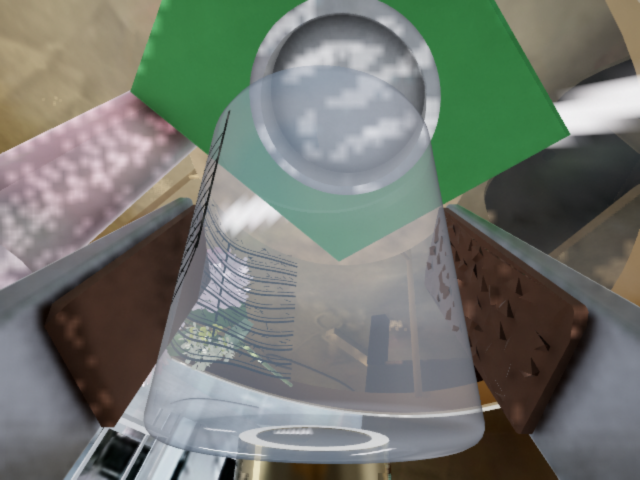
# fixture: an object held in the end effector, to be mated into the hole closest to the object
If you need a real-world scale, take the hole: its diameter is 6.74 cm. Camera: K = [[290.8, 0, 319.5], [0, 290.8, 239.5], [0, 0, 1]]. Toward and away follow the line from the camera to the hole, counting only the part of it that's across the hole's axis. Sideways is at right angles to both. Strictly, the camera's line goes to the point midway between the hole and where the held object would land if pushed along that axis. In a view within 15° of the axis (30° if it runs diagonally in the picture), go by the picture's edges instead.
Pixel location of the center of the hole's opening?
(339, 116)
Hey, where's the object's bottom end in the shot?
(321, 159)
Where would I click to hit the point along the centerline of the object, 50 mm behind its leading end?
(317, 313)
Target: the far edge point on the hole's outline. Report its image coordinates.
(312, 179)
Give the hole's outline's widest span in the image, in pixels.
174 px
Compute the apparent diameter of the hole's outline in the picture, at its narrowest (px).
164 px
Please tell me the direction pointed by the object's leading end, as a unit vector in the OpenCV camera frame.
[0.02, -0.90, 0.44]
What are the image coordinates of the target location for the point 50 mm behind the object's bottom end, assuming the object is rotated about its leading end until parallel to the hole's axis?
(271, 276)
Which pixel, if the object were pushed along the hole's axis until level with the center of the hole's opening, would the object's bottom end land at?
(339, 117)
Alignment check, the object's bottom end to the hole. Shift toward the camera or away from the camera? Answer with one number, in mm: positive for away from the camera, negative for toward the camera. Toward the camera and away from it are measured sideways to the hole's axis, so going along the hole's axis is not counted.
-0.6
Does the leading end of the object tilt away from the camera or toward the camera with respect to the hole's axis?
Toward
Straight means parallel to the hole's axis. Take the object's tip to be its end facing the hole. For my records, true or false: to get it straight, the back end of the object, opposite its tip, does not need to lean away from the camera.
True
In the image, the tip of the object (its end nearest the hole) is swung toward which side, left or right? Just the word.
left
